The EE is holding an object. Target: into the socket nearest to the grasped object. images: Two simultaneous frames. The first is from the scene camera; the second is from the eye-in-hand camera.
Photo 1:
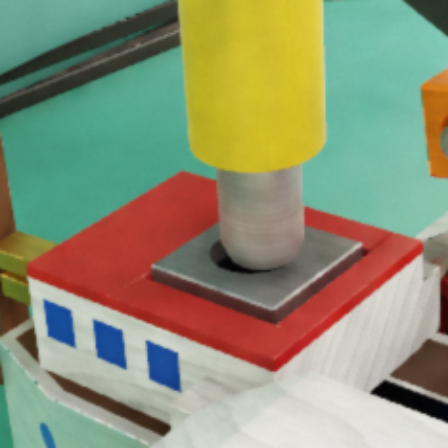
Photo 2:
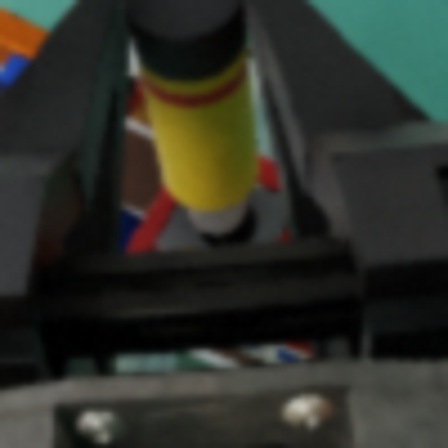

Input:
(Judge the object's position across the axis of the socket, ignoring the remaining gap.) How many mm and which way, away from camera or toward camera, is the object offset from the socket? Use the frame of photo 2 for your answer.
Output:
2.3 mm away from the camera.
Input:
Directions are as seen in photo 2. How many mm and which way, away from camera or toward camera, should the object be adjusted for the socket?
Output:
2.3 mm toward the camera.
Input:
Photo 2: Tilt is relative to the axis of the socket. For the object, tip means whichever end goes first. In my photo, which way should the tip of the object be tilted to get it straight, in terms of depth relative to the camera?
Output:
Away from the camera
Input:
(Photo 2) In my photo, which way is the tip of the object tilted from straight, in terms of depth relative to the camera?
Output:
Toward the camera
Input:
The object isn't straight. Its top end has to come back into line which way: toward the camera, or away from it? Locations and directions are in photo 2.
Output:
toward
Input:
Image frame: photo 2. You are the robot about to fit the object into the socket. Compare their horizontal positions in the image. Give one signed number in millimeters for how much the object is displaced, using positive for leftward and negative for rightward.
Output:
+2.0 mm
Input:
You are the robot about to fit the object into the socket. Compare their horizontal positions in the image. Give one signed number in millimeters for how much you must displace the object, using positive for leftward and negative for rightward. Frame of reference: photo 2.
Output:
-2.0 mm
